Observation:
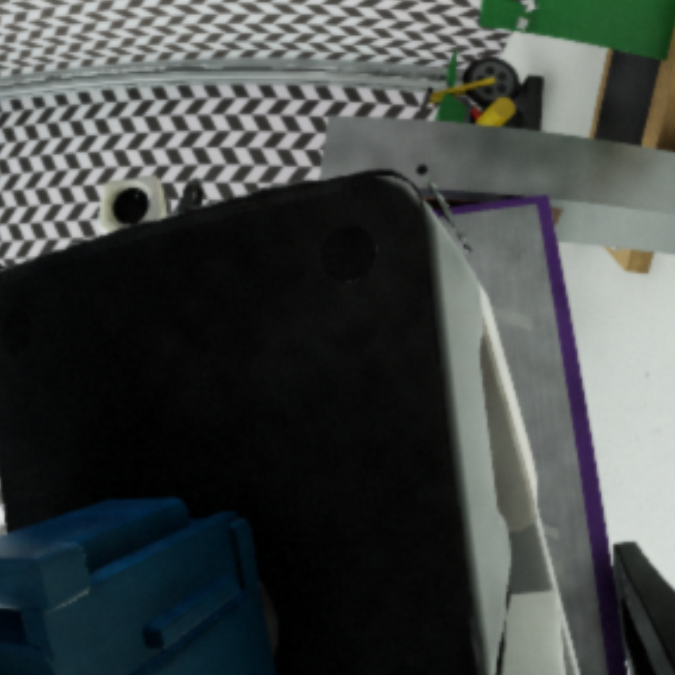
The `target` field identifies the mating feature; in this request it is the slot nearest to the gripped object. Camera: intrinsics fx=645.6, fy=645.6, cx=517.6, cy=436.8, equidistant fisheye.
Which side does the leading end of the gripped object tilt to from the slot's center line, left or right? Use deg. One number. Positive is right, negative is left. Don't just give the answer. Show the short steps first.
Leading end at [458, 214]
10 mm back along its center line: [459, 231]
If it were straight, that would be at [460, 233]
The difference has a component of 0.2 px left
At about 2.65 px/mm, that's 0.2 / 2.65 = 0.1 mm
Its rear end leans asin(0.1 / 10) = 1° that way, so its leading end points right
Answer: +1

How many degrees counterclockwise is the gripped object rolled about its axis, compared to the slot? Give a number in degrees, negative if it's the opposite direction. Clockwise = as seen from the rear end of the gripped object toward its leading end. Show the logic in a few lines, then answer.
Across its leading end, its midline runs from [371, 228] to [549, 202]
Matched to the slot, that would run from [368, 208] to [546, 223]
So it's rolled about 18° counterclockwise
Answer: +18

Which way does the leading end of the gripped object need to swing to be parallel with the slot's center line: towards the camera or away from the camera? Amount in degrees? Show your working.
If it were straight, the gripped object would be seen about 47° from end-on
It's seen about 41° from end-on
Its rear end leans 47 - 41 = 6° towards the camera, so its leading end points away from the camera
Answer: 6° towards
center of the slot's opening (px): [458, 210]
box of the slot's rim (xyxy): [366, 196, 550, 226]
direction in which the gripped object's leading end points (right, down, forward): [-0.09, -0.87, 0.48]
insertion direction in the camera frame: [-0.10, -0.92, 0.39]
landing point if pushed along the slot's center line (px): [458, 206]
